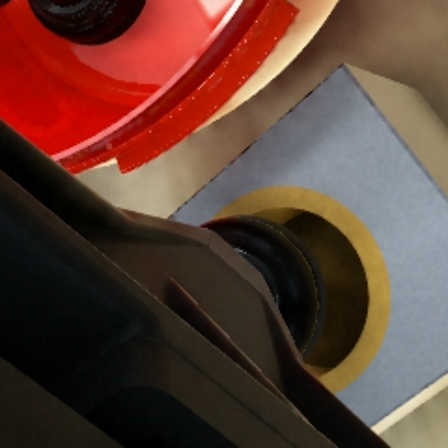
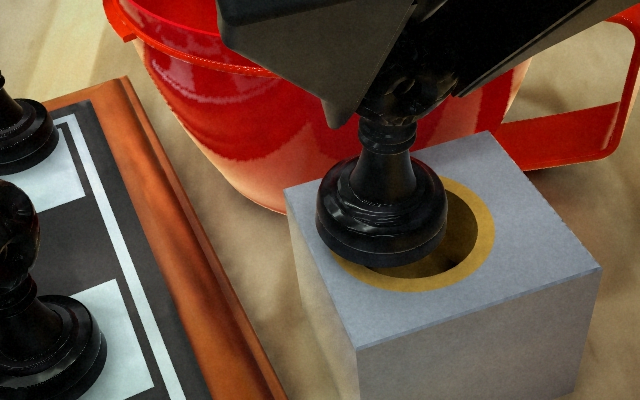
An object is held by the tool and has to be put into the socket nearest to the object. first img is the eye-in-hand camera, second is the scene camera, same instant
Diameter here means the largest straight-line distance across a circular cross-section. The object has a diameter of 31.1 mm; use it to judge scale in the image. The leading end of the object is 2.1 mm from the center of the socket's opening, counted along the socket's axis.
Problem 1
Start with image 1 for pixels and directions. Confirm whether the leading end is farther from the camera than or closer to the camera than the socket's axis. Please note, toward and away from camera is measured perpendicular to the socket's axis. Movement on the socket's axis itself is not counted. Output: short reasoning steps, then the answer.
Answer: Image 1: leading end at x=244, y=300, socket at x=283, y=295
Image 2: leading end at x=380, y=218, socket at x=409, y=227
Let g be the gap along the axis, d the offset away from image 1's camera, and s the offset downward in image 1
s ≈ -0.2 mm
In image 1 it looks 7.1 mm out along the axis: 0.37 g + 0.93 d = 7.1
In image 2 it looks 2.1 mm out along the axis: 0.7 g + 0.07 d - 0.71 s = 2.1
Solving: g = 2.1 mm, d = 6.8 mm
Final answer: Farther

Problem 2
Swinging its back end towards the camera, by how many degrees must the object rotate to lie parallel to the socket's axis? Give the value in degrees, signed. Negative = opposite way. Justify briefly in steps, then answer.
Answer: Leading end at x=244, y=300
10 mm back along its center line: x=226, y=304
If it were straight, that would be at x=221, y=304
The difference has a component of 4.0 px closer to the camera
At about 5.23 px/mm, that's 4.0 / 5.23 = 0.8 mm
Its back end leans asin(0.8 / 10) = 5° that way, so its leading end points farther from the camera
Final answer: -5

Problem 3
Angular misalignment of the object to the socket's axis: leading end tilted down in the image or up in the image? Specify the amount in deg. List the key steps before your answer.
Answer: Leading end at x=244, y=300
10 mm back along its center line: x=226, y=304
If it were straight, that would be at x=221, y=304
The difference has a component of 0.7 px down in the image
At about 5.74 px/mm, that's 0.7 / 5.74 = 0.1 mm
Its back end leans asin(0.1 / 10) = 1° that way, so its leading end points up in the image
Final answer: Up, 1 degree
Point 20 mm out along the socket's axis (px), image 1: x=239, y=302
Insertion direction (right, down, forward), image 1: [0.47, -0.05, 0.88]
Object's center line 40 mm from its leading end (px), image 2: x=388, y=80
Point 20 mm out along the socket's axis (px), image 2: x=408, y=163
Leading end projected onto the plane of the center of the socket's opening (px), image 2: x=381, y=225
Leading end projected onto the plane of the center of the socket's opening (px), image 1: x=248, y=300

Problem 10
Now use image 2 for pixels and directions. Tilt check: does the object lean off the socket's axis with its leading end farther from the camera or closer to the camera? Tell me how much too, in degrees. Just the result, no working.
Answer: Farther, 1 degree

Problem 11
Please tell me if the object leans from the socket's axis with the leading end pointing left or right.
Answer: Left

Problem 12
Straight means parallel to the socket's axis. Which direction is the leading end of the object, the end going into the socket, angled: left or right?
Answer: left
